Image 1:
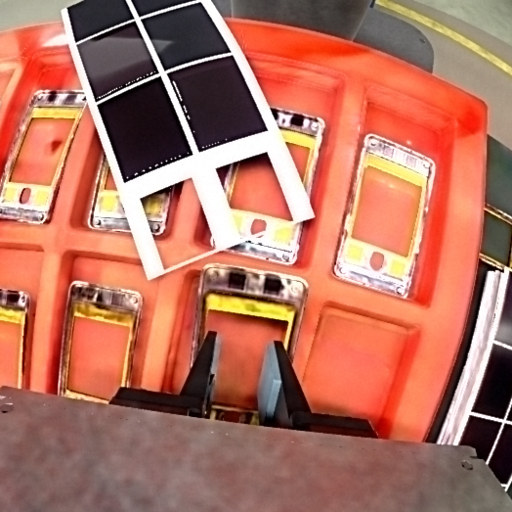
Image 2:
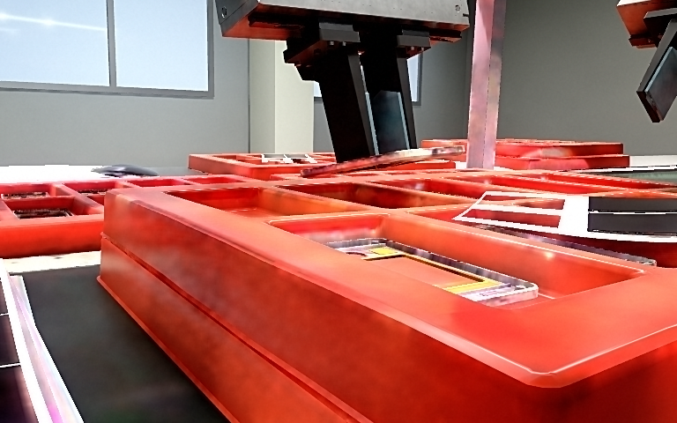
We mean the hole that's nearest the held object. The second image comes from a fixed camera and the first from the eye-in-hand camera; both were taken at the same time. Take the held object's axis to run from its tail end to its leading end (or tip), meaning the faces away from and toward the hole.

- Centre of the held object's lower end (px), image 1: (240, 365)
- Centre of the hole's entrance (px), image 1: (218, 392)
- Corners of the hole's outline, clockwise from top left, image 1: (184, 267), (301, 292), (249, 497), (149, 476)
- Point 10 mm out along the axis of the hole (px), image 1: (217, 397)
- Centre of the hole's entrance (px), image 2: (365, 193)
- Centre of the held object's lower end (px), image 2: (377, 167)
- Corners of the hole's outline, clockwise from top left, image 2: (272, 186), (350, 182), (478, 203), (389, 211)
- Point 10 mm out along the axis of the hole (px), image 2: (366, 177)
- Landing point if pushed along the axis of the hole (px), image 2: (376, 198)
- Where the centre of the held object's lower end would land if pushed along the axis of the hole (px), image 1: (240, 358)

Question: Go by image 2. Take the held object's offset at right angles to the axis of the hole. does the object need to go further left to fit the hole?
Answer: yes

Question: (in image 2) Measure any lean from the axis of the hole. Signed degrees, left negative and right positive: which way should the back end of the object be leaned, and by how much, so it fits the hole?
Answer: +9°

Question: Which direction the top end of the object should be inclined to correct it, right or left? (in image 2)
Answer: It should be inclined to the right.

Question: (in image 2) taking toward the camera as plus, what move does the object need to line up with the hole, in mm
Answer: -22.1 mm

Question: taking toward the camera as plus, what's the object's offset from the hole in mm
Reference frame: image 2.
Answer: +22.1 mm

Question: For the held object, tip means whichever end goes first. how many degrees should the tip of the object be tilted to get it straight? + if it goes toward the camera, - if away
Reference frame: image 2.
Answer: -6°

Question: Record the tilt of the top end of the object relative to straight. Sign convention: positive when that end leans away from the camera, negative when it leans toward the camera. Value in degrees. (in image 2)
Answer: 6°

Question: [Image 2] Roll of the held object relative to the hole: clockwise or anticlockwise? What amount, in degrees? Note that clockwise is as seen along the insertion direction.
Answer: Anticlockwise, 3 deg
